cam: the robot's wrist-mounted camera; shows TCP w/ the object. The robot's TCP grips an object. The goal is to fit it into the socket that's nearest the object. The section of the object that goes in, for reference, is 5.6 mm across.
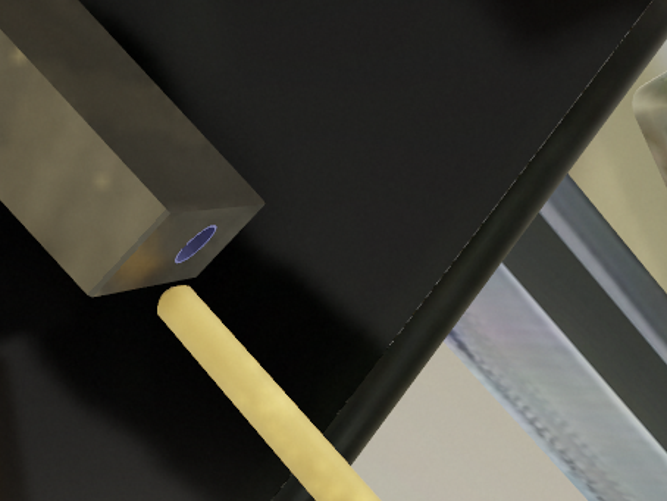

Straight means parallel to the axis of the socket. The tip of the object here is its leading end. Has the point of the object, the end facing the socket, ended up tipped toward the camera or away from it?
Away from it

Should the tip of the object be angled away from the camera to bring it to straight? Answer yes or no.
no

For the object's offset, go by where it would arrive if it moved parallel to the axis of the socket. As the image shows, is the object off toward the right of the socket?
No

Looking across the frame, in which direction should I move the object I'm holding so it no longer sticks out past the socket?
To the right.

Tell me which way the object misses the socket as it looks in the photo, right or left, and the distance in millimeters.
Left, 7 millimeters
